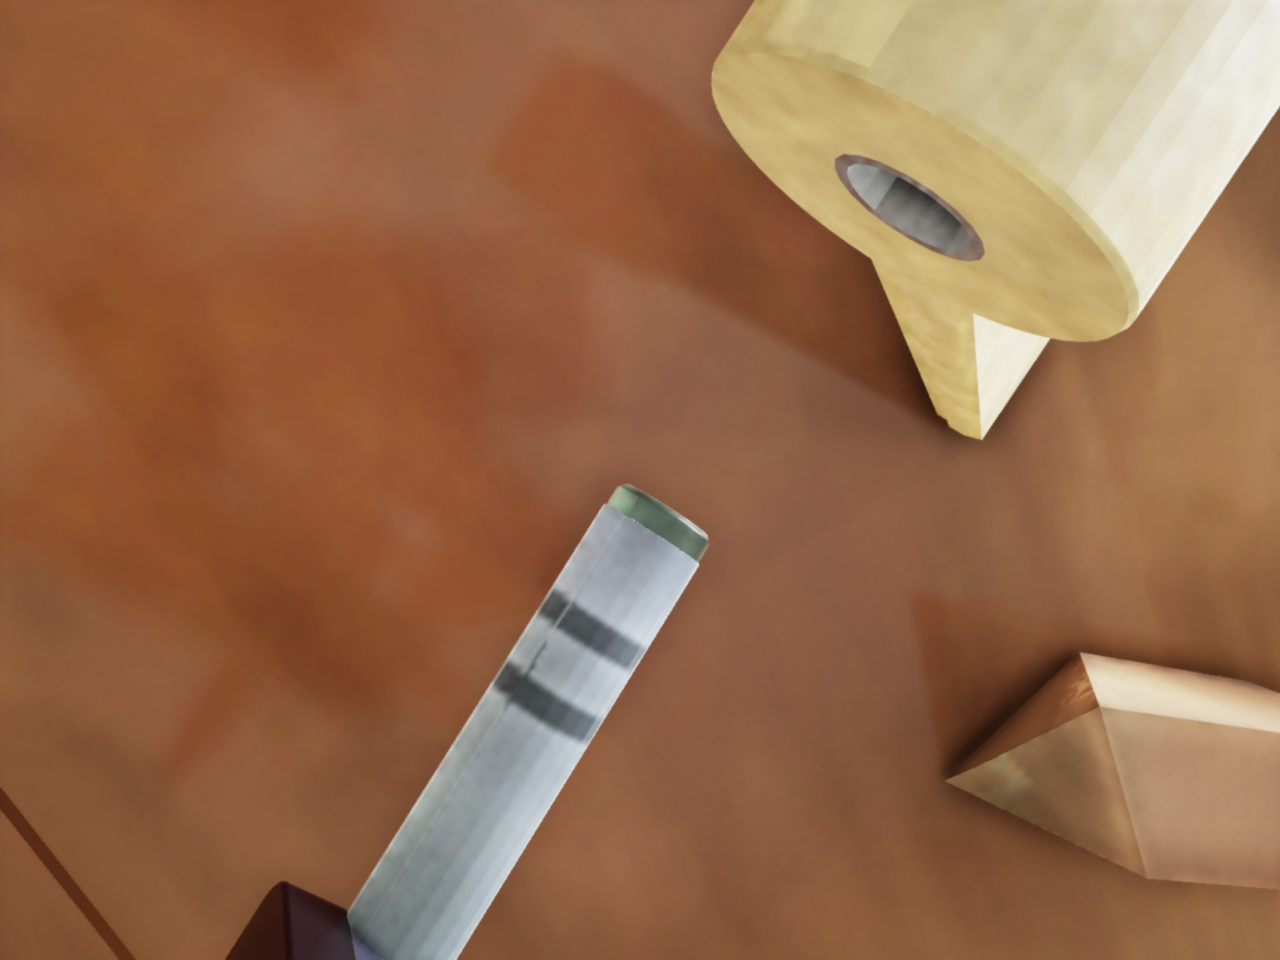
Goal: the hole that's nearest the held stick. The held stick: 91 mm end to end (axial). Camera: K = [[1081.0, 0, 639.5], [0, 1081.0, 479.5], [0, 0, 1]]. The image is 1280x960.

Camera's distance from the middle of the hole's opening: 7.9 cm
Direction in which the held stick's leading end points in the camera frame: [0.53, -0.84, 0.09]
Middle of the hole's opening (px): [907, 209]
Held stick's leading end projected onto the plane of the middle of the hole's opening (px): [879, 189]
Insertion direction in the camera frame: [0.55, -0.83, -0.03]
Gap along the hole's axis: 26 mm
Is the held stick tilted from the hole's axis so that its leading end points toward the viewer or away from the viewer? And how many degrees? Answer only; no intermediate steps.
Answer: 7° away
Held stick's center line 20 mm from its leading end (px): [512, 758]
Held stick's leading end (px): [667, 509]
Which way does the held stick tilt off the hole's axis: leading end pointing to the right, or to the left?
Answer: Left
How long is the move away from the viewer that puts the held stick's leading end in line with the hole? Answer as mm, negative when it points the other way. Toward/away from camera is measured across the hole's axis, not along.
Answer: 0
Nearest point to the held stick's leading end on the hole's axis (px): [695, 527]
